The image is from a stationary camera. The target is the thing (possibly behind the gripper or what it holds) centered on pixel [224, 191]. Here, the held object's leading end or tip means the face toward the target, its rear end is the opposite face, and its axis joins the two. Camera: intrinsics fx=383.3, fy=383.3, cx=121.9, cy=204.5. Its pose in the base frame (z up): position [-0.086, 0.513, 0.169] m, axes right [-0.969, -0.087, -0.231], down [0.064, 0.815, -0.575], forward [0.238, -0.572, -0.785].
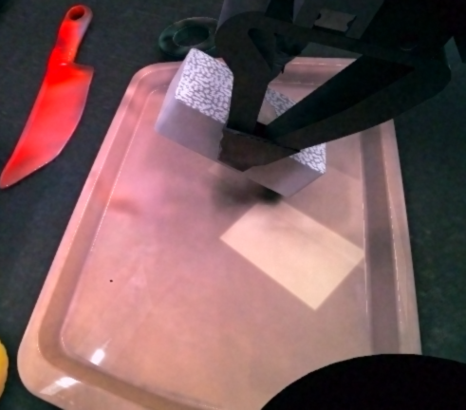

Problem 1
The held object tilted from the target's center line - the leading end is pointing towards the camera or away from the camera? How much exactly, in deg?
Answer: away, 3°
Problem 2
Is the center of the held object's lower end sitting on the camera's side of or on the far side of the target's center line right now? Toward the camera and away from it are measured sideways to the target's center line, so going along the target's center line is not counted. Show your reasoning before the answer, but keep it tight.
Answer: Leading end at (229, 138), target at (224, 191)
Gap along the axis ≈ 23.7 mm
Pushed straight in, it lands at (229, 171)
Its miss has a component of 19.7 px away from the camera
Scale that way ≈ 1.54 px/mm
Offset = 19.7 / 1.54 = 12.8 mm
Answer: far side
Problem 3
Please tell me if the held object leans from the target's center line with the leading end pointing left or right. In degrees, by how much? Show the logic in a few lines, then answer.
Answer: Leading end at (229, 138)
10 mm back along its center line: (241, 125)
If it were straight, that would be at (228, 122)
The difference has a component of 12.6 px right
At about 2.34 px/mm, that's 12.6 / 2.34 = 5.4 mm
Its rear end leans asin(5.4 / 10) = 33° that way, so its leading end points left
Answer: left, 33°
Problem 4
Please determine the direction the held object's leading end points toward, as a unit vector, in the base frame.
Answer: [0.54, -0.07, -0.84]
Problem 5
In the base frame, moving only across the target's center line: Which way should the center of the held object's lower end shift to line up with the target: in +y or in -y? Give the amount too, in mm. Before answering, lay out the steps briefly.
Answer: Move right ≈ -2.8 mm, along [-1.00, 0.05, 0.00]
Move away from the camera ≈ -12.8 mm, along [-0.05, -1.00, 0.00]
y: -2.8 × 0.05 + -12.8 × -1.0 = 12.7 mm
Answer: +y, 12.7 mm
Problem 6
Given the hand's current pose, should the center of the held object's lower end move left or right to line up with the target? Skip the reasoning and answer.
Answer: left
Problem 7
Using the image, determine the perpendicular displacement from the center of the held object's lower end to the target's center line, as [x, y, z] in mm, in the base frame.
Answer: [3.4, 12.6, 0.0]
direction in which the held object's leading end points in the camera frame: [-0.32, 0.46, 0.83]
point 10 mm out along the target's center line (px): (224, 178)
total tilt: 33°
